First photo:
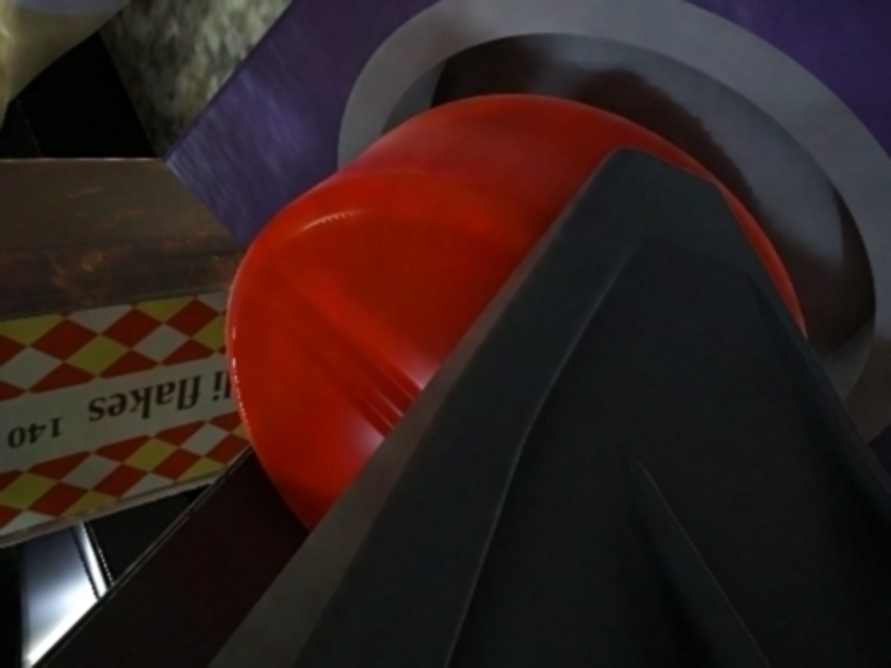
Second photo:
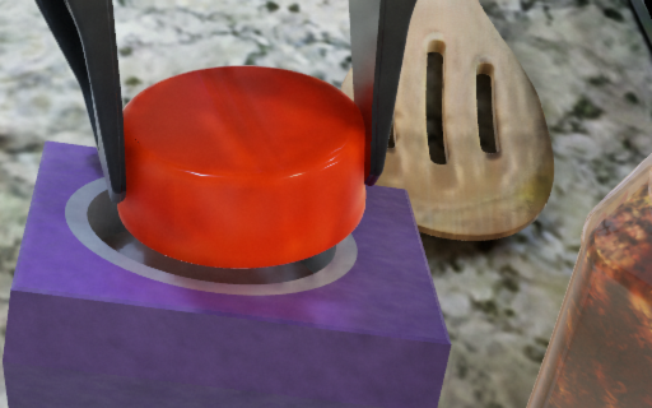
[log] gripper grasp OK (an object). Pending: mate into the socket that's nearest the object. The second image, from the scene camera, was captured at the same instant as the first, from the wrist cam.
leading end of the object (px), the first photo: (539, 343)
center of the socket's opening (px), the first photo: (590, 281)
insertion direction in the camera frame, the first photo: [0.49, -0.65, 0.58]
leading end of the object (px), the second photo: (242, 202)
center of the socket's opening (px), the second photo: (212, 227)
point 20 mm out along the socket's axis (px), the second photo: (225, 147)
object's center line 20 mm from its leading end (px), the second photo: (240, 125)
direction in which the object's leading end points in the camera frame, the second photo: [-0.01, 0.86, 0.51]
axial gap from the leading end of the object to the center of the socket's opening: 0.007 m
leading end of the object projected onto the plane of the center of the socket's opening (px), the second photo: (237, 228)
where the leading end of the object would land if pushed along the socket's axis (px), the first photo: (563, 306)
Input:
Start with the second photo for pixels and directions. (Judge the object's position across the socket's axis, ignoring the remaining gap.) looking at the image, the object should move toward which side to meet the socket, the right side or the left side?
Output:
the left side
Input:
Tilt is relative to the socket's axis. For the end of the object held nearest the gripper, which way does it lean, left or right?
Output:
left
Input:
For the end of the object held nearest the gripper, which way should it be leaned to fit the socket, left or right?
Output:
right
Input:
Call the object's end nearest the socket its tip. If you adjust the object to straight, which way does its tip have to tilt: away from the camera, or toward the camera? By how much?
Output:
Toward the camera, 9 degrees
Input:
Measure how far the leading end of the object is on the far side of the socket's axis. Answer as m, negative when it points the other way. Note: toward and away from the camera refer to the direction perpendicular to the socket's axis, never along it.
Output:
0.002
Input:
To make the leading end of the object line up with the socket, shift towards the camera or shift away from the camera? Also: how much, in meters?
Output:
towards, 0.002 m
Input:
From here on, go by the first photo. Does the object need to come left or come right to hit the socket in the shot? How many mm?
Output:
Right, 1 mm
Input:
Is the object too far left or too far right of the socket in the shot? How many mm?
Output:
Left, 1 mm
